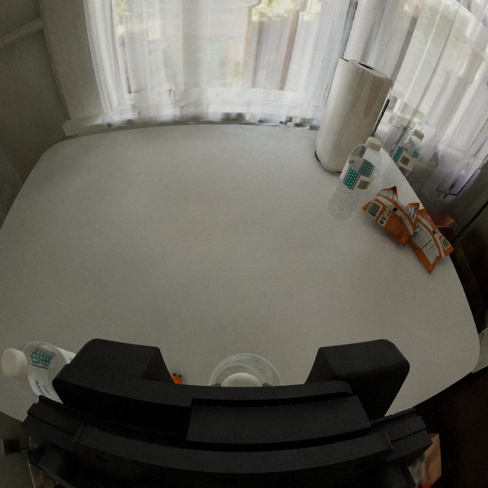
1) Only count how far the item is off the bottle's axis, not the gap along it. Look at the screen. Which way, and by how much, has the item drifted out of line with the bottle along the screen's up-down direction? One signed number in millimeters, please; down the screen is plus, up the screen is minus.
+2.9 mm
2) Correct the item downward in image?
No
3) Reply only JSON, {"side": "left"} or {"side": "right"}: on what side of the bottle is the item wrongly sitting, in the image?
{"side": "left"}
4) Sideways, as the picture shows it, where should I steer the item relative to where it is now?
Further right
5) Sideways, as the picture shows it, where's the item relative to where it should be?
Too far left
